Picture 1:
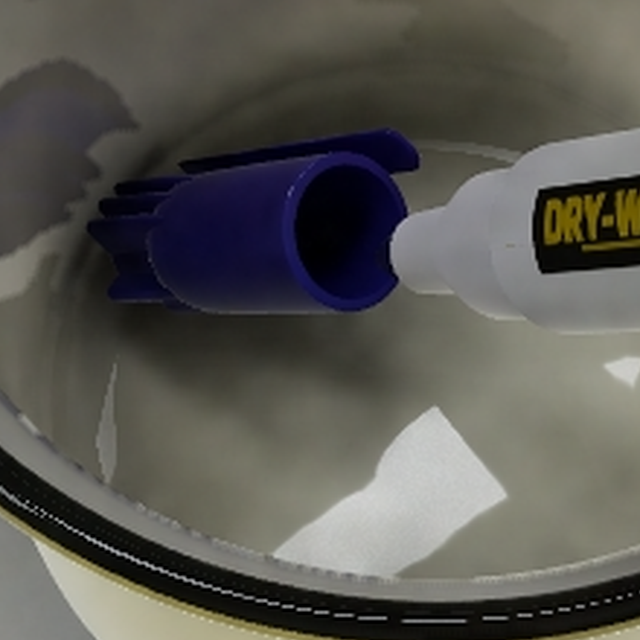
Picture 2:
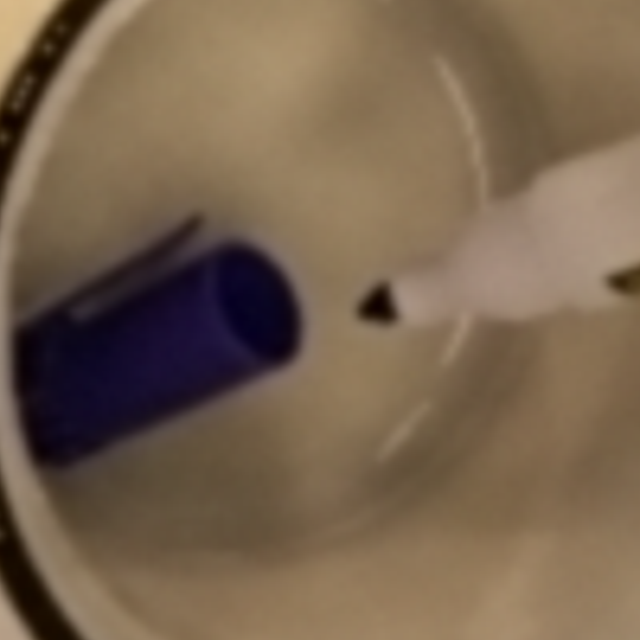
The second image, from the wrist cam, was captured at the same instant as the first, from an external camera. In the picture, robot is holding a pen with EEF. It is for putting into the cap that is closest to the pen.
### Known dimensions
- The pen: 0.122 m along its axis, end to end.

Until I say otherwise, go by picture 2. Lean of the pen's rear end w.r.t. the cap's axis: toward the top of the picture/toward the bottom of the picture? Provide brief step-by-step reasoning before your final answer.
Leading end at (359, 313)
30 mm back along its center line: (582, 235)
If it were straight, that would be at (579, 204)
The difference has a component of 28.1 px toward the bottom of the picture
At about 9.66 px/mm, that's 28.1 / 9.66 = 2.9 mm
Its rear end leans asin(2.9 / 30) = 6° that way, so its leading end points toward the top of the picture
Answer: Down
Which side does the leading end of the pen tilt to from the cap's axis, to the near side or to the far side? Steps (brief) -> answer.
If it were straight, the pen would be seen about 57° from end-on
It's seen about 53° from end-on
Its rear end leans 57 - 53 = 4° to the near side, so its leading end points to the far side
Answer: Far side
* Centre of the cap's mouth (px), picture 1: (350, 232)
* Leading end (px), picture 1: (381, 257)
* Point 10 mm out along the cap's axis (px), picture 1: (415, 226)
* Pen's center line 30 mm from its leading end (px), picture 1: (579, 236)
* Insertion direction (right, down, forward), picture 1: [-0.70, -0.01, 0.72]
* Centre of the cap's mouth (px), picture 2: (257, 303)
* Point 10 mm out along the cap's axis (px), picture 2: (325, 268)
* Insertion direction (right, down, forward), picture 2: [-0.83, 0.42, 0.37]
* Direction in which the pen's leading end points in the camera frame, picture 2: [-0.84, 0.32, 0.43]
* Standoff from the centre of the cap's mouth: 11.5 mm
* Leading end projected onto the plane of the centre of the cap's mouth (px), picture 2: (280, 352)
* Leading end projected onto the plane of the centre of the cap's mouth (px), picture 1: (306, 262)
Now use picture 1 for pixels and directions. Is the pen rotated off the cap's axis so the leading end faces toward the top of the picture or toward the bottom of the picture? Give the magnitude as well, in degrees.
Down, 1 degree
